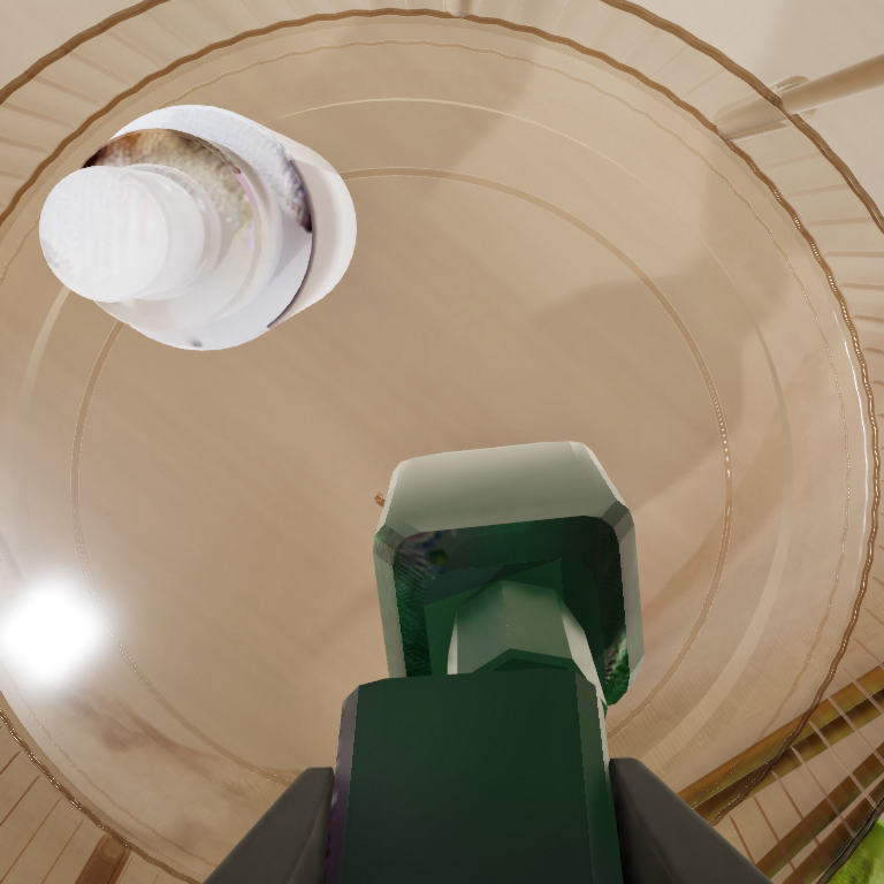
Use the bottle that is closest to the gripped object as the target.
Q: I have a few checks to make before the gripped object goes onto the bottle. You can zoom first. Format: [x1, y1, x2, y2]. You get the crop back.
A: [240, 334, 790, 884]
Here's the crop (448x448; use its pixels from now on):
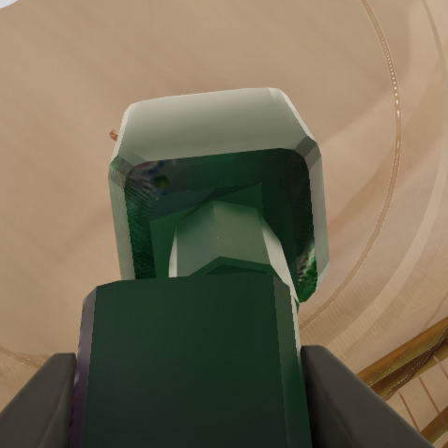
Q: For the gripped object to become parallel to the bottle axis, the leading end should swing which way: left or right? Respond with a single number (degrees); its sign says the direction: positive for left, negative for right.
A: 2
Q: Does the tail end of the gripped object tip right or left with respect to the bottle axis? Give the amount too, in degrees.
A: 2° left
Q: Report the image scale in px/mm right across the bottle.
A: 5.6
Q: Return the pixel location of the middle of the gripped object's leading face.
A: (192, 355)
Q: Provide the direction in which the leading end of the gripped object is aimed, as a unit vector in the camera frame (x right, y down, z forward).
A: [0.02, -0.44, 0.90]
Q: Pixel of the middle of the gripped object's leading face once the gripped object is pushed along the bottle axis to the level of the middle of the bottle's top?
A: (189, 272)
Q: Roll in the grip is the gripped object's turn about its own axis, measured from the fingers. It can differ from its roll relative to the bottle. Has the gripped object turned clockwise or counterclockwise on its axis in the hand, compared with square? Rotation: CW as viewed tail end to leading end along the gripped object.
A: Counterclockwise
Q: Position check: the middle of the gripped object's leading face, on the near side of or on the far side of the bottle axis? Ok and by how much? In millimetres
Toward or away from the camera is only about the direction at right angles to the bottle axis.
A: 9.3 mm to the near side
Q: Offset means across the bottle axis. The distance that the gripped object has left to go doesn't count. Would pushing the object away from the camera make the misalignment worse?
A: No
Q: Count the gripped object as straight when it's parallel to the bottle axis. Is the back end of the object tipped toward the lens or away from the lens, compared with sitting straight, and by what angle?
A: Away from the lens, 14°
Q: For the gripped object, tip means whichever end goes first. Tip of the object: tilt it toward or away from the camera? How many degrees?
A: Away, 14°
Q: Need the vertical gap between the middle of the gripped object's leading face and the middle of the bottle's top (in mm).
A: 28.8
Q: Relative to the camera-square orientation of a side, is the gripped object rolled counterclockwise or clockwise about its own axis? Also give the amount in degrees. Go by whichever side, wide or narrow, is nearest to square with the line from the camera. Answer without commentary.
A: 5° counterclockwise
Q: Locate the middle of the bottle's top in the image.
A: (233, 317)
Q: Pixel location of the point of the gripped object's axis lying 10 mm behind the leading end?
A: (193, 409)
